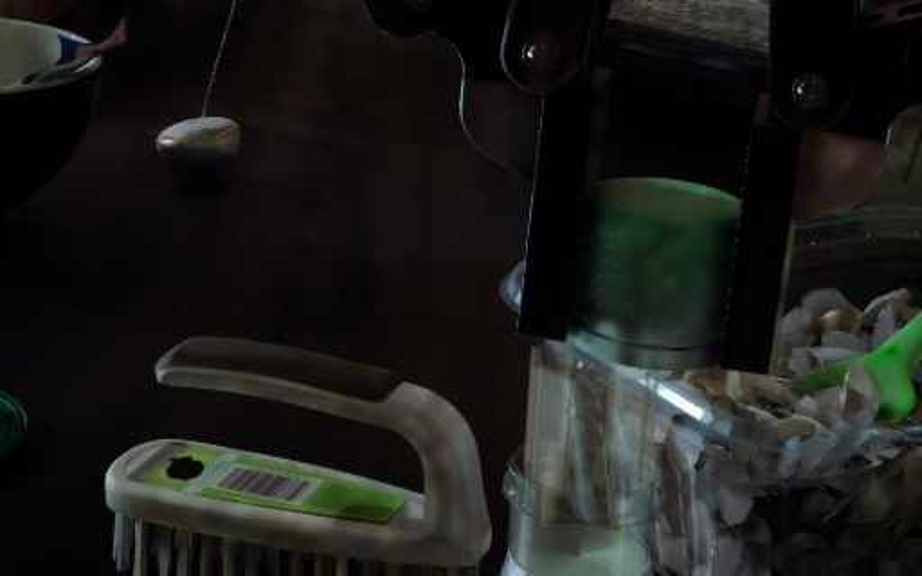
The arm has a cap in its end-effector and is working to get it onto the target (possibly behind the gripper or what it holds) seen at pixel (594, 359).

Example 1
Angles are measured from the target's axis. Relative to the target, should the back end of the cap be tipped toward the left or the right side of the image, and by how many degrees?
Toward the left side, 2 degrees
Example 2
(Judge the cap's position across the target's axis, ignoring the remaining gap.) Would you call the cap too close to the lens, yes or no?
No
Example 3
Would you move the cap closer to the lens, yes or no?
Yes
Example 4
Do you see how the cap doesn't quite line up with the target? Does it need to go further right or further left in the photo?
It needs to go further left.
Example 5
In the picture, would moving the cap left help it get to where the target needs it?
Yes
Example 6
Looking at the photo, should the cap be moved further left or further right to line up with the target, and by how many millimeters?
Further left, 8 mm
